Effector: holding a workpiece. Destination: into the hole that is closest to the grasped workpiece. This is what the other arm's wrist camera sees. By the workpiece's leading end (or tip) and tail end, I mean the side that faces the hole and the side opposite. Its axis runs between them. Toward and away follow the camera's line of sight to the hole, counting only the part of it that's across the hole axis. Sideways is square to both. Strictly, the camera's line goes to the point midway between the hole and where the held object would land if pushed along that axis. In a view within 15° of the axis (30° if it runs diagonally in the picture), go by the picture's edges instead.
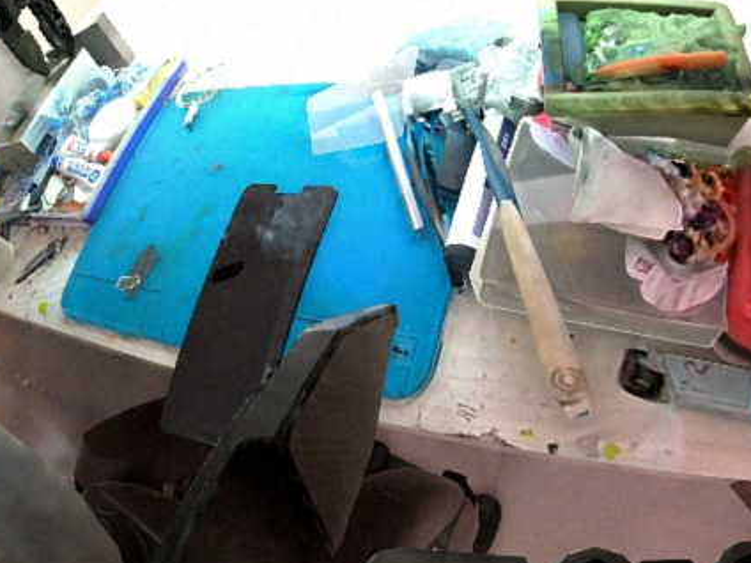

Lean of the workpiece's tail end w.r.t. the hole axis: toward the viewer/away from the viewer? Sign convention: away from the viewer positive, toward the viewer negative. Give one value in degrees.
-2

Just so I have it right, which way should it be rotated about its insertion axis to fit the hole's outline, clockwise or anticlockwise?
Clockwise

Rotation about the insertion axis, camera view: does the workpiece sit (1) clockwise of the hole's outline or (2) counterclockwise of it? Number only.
2

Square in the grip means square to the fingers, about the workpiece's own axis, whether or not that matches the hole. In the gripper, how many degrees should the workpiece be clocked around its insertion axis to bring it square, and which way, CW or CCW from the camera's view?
6° CW

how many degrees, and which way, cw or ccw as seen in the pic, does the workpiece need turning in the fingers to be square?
6° cw
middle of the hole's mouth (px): [68, 48]
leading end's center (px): [63, 60]
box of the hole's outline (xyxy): [54, 39, 82, 58]
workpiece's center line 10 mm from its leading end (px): [59, 66]
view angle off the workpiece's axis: 46°
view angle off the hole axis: 46°
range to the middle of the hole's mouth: 62.1 cm
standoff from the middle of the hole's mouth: 17.8 mm
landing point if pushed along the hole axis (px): [70, 49]
